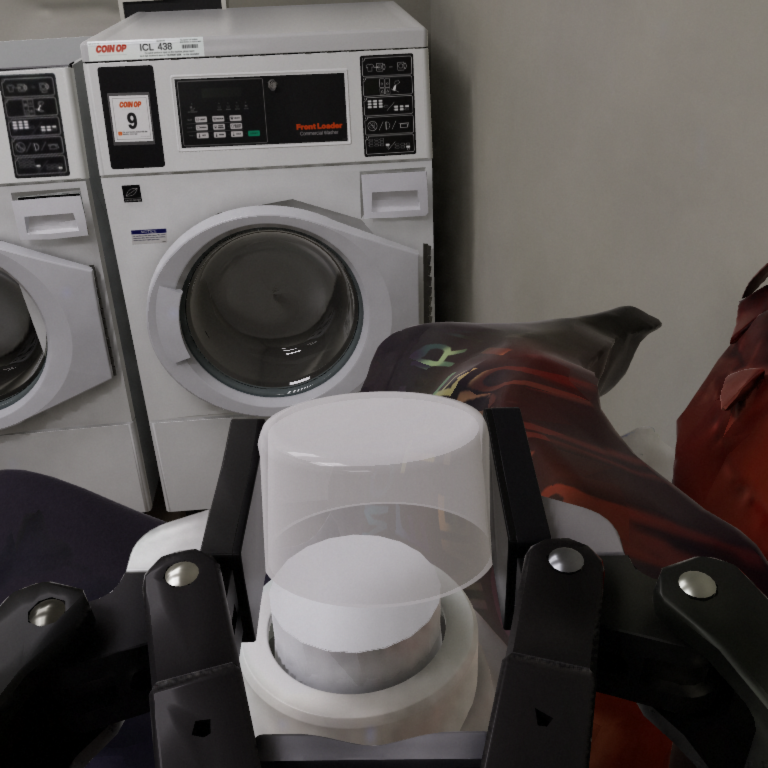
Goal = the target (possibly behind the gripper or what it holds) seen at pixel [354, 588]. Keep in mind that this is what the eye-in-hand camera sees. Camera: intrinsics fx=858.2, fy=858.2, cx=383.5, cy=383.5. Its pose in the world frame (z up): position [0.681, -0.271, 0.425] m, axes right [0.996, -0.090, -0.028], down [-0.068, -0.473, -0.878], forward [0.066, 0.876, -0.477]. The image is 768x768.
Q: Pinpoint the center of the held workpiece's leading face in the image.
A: (379, 548)

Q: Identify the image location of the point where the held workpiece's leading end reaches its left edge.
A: (262, 555)

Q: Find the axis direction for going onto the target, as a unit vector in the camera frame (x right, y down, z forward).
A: [0.03, 0.88, 0.48]

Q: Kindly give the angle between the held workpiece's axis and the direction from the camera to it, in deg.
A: 64°

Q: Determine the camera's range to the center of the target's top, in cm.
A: 20.7 cm

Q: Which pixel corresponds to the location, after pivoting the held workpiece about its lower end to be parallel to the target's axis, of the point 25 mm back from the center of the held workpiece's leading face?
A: (375, 441)

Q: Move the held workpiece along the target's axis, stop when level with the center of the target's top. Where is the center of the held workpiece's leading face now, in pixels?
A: (383, 656)

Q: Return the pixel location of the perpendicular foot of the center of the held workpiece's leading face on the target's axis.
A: (348, 486)

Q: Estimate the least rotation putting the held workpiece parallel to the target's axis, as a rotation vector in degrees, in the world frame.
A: [14, 0, 0]

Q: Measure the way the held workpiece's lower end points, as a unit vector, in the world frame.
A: [-0.01, -0.24, -0.97]

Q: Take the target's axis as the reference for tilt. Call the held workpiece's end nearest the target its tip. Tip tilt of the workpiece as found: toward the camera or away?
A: As found, the tip is tilted 14° toward the camera.

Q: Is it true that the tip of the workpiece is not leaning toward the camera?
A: No

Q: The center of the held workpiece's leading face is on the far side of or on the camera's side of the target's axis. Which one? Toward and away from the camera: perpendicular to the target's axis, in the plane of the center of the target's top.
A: Camera's side
